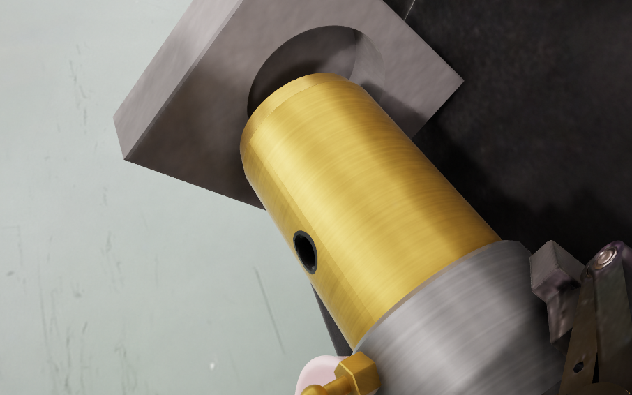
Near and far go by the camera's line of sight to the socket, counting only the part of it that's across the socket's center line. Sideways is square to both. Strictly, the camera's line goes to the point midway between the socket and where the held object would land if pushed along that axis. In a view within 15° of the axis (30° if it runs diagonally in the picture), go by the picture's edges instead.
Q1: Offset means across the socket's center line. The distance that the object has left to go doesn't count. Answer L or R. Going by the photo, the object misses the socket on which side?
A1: L
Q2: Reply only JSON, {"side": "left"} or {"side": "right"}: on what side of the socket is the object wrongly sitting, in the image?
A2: {"side": "left"}
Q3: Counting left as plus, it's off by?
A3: 11.6 mm
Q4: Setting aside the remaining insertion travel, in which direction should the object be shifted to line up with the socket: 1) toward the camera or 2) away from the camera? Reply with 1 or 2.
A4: 1
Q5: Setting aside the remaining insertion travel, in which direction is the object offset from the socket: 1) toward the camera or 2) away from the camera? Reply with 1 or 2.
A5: 2
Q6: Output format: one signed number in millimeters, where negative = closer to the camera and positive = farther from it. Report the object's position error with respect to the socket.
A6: 0.9
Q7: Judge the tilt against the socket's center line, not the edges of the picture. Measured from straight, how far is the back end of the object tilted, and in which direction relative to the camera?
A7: 11°, away from the camera
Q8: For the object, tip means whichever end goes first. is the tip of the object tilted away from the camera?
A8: no
